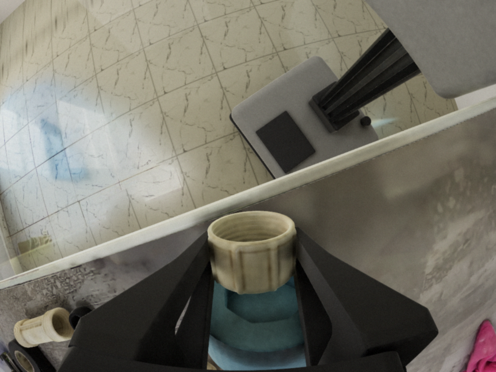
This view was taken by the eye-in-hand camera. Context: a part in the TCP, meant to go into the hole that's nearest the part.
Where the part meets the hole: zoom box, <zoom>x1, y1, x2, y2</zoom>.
<zoom>170, 182, 360, 372</zoom>
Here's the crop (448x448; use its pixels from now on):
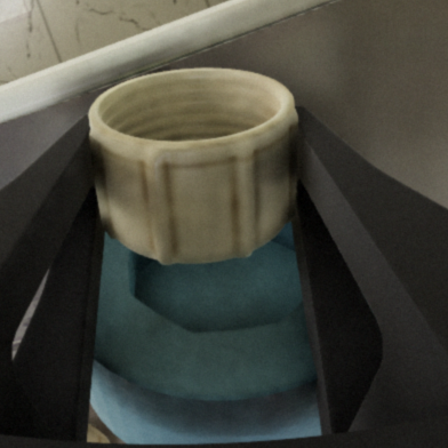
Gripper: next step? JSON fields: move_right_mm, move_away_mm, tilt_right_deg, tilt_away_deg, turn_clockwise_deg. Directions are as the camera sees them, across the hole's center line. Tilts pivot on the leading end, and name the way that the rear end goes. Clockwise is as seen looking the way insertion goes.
{"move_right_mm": 4.7, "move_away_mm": 0.8, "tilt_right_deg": 0, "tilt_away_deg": -7, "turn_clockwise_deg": 0}
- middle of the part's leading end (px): [198, 214]
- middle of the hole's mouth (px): [224, 257]
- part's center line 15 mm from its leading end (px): [194, 148]
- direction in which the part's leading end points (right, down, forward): [0.07, 0.97, 0.22]
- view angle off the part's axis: 57.3°
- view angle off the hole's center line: 46.2°
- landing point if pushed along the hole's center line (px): [202, 261]
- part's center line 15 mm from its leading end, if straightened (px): [194, 153]
